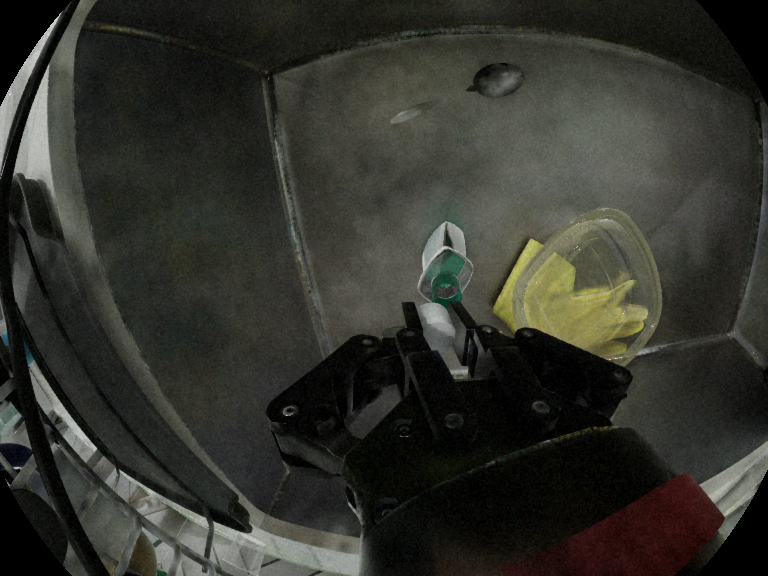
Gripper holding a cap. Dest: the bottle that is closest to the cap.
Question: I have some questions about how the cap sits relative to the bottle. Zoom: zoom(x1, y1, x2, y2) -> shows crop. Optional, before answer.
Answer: zoom(380, 250, 490, 360)
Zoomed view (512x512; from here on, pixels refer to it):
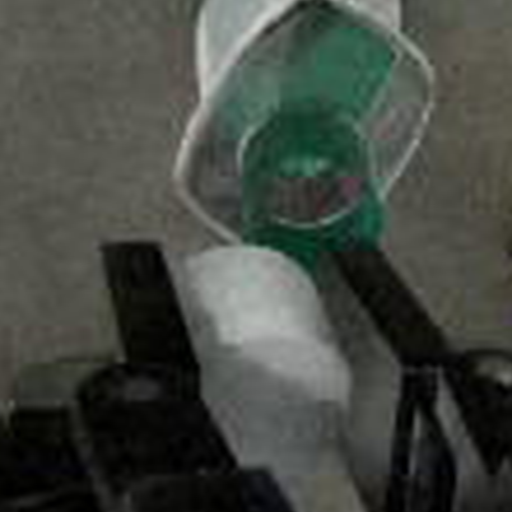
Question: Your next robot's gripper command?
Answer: Tilt the cap's back end 13° left and 4° toward the camera, pivoting on its leading end. Move the cap 10.2 mm right and 3.0 mm toward the camera. Then guide it straight on.
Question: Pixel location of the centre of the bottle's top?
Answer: (308, 219)
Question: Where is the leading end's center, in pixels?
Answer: (230, 322)
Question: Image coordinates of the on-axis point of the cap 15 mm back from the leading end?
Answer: (254, 395)
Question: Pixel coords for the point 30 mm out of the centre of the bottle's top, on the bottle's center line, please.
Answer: (313, 331)
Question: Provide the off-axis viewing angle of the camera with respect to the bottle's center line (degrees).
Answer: 26°
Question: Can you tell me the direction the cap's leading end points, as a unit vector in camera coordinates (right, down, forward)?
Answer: [-0.06, -0.47, 0.88]
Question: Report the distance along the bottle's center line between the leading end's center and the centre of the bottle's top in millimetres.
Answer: 23.1 mm
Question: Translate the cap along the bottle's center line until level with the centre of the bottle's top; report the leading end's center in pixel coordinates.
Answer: (235, 238)
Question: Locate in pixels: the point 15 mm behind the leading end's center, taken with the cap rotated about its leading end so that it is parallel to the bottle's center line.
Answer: (225, 389)
